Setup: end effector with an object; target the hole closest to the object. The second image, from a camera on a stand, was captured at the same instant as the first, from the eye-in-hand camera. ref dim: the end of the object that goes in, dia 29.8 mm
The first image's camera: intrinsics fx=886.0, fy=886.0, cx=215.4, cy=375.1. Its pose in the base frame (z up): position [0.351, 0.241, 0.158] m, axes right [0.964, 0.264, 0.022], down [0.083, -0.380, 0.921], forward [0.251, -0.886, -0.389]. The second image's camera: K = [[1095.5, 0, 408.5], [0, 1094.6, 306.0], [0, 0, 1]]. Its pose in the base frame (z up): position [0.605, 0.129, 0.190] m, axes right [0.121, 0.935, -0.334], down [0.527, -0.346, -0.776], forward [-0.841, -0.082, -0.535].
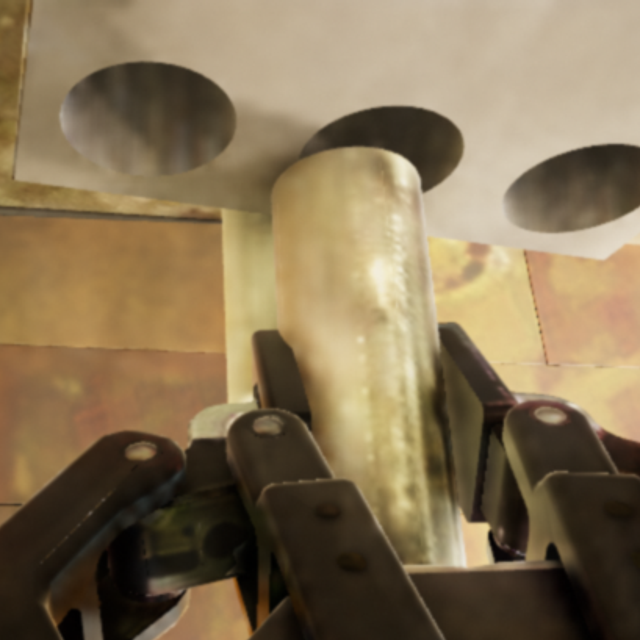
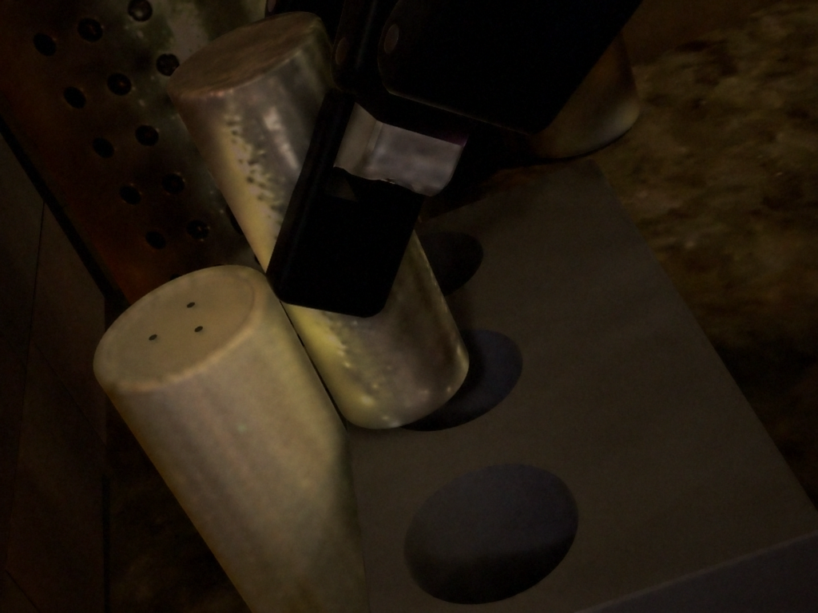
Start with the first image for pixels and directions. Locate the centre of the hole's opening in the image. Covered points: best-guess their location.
(379, 160)
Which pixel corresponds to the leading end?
(344, 189)
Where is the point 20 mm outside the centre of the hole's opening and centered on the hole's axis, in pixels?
(389, 249)
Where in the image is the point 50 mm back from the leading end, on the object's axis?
(365, 424)
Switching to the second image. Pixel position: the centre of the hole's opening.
(449, 377)
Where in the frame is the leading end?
(403, 380)
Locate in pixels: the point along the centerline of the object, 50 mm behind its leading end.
(308, 186)
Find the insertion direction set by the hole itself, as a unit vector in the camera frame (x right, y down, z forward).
[0.33, 0.78, 0.53]
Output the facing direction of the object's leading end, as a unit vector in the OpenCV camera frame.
[0.36, 0.77, 0.54]
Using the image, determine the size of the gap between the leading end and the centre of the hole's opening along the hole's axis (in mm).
0.8 mm
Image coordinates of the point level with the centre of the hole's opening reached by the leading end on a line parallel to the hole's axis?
(405, 383)
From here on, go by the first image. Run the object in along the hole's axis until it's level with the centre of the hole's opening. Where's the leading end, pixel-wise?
(344, 185)
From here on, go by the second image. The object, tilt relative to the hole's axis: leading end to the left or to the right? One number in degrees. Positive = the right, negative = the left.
1
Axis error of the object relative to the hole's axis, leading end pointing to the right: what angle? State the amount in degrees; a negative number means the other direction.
1
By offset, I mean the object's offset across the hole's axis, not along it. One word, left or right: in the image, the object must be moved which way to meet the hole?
right
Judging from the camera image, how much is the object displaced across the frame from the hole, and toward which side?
9.0 mm toward the left
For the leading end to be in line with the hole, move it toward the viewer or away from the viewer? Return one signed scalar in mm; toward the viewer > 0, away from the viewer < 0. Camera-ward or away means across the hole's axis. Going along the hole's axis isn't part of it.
4.4
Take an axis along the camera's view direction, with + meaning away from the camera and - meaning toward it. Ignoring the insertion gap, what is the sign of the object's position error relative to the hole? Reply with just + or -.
+
